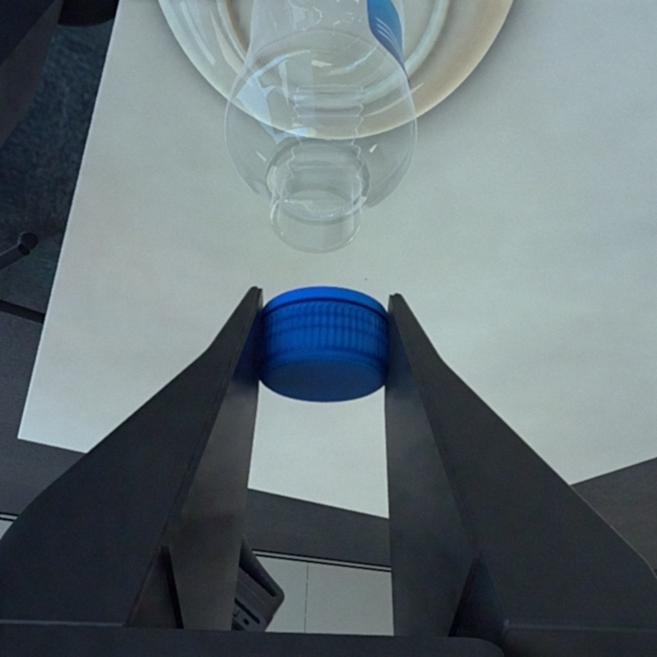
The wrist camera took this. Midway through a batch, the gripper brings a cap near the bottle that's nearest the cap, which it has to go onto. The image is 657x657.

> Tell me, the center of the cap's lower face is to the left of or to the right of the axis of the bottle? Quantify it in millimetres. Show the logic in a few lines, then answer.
Leading end at (324, 320), bottle at (315, 221)
Gap along the axis ≈ 34.7 mm
Pushed straight on, it lands at (328, 224)
Its miss has a component of 13.4 px to the right
Scale that way ≈ 3.46 px/mm
Offset = 13.4 / 3.46 = 3.9 mm
Answer: 3.9 mm right

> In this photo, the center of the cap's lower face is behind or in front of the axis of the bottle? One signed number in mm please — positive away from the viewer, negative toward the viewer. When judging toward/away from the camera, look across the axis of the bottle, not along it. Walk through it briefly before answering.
Leading end at (324, 320), bottle at (315, 221)
Gap along the axis ≈ 34.7 mm
Pushed straight on, it lands at (328, 224)
Its miss has a component of 2.3 px away from the viewer
Scale that way ≈ 2.62 px/mm
Offset = 2.3 / 2.62 = 0.9 mm
Answer: +0.9

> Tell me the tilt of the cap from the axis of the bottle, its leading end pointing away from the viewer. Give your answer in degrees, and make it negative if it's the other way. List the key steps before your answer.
If it were straight, the cap would be seen about 53° from end-on
It's seen about 61° from end-on
Its tail end leans 61 - 53 = 8° away from the viewer, so its leading end points toward the viewer
Answer: -8

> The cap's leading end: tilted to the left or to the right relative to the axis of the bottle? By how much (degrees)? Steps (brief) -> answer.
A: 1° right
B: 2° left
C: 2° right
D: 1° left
Leading end at (324, 320)
10 mm back along its center line: (323, 356)
If it were straight, that would be at (322, 353)
The difference has a component of 1.1 px to the right
At about 4.18 px/mm, that's 1.1 / 4.18 = 0.3 mm
Its tail end leans asin(0.3 / 10) = 2° that way, so its leading end points to the left
Answer: B
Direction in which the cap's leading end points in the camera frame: [0.01, -0.88, 0.47]
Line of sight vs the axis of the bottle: 42°
